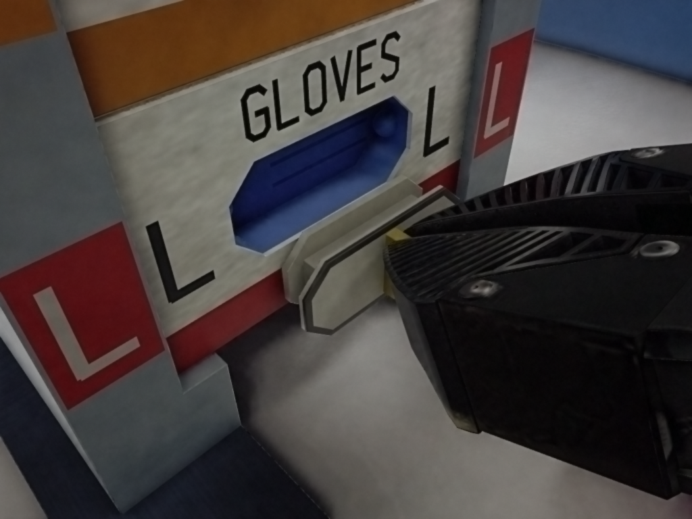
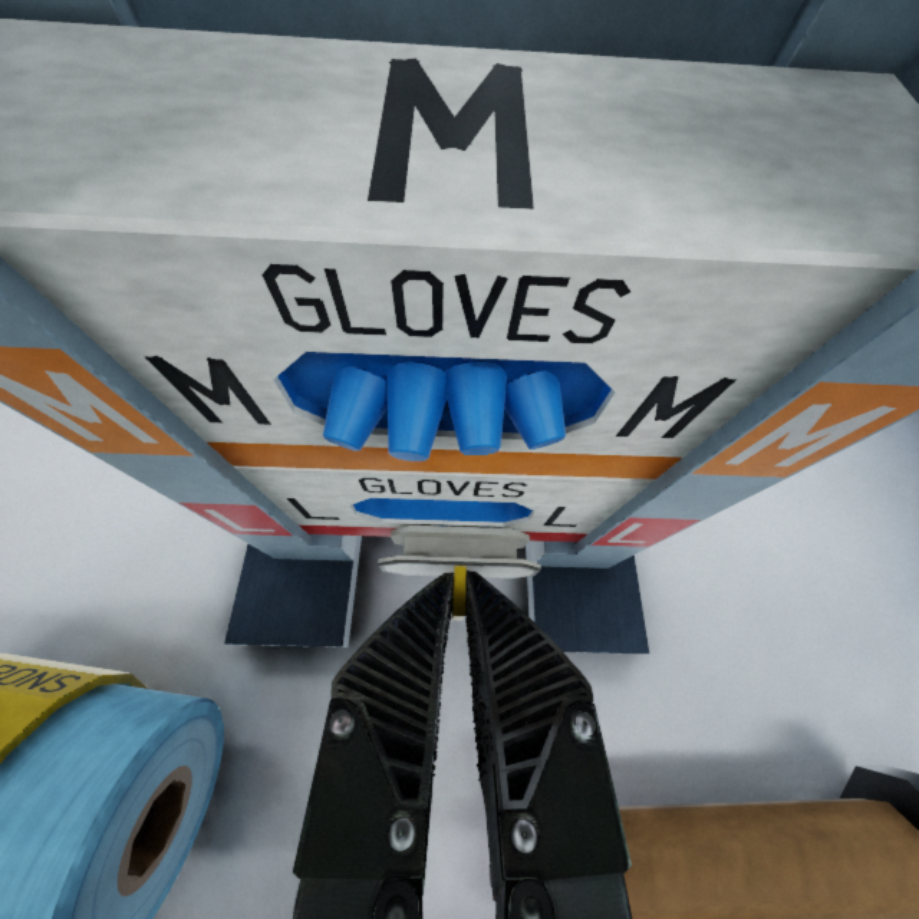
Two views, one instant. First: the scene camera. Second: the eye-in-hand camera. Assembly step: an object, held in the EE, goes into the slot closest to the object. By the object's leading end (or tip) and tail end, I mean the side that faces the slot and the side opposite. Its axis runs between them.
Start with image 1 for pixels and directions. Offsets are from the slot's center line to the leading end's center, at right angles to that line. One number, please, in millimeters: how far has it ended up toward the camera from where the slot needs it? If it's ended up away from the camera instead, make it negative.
-21.3 mm
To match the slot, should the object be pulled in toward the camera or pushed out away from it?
Pulled in
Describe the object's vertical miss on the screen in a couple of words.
Too far down
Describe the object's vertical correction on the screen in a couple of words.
Move it up
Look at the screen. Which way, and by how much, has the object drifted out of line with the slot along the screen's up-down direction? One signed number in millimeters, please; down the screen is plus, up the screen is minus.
+10.7 mm
